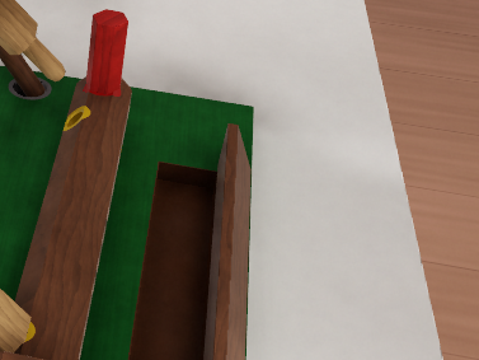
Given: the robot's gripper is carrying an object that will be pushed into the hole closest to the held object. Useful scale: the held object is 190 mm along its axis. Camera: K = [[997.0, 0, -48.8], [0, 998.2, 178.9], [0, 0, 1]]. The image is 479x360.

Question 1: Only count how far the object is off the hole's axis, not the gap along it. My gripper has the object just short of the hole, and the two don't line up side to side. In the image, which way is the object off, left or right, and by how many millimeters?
Right, 7.5 mm
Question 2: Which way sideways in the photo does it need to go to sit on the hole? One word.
left
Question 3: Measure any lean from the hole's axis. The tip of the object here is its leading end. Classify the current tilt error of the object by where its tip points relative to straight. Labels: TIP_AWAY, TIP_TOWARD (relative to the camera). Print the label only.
TIP_AWAY
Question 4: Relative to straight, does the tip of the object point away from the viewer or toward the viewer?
away
